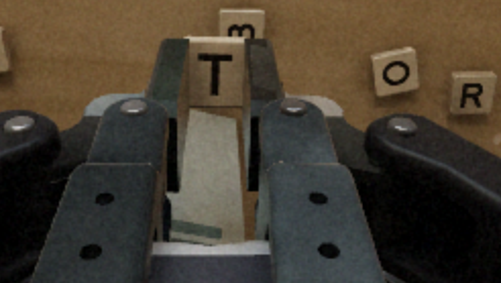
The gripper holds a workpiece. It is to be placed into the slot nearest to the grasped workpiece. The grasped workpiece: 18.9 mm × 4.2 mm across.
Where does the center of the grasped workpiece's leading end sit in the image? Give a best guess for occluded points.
(215, 106)
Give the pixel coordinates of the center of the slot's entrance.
(186, 227)
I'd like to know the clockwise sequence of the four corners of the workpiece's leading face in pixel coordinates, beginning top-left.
(181, 103), (249, 105), (250, 109), (180, 108)
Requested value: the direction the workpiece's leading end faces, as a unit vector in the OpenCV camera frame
[-0.03, 0.96, 0.27]
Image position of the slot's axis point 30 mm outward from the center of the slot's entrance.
(209, 132)
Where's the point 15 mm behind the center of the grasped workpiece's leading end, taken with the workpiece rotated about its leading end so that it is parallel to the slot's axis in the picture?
(228, 55)
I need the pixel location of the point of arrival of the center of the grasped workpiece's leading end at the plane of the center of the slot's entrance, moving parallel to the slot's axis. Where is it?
(189, 215)
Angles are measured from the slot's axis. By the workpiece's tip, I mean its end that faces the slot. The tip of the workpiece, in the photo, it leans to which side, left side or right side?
right
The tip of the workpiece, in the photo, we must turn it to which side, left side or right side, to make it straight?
left
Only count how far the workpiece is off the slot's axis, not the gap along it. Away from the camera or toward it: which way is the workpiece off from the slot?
away
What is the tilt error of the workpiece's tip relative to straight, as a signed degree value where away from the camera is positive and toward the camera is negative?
-3.2°
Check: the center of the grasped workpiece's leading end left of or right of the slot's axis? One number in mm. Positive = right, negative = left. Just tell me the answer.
0.0
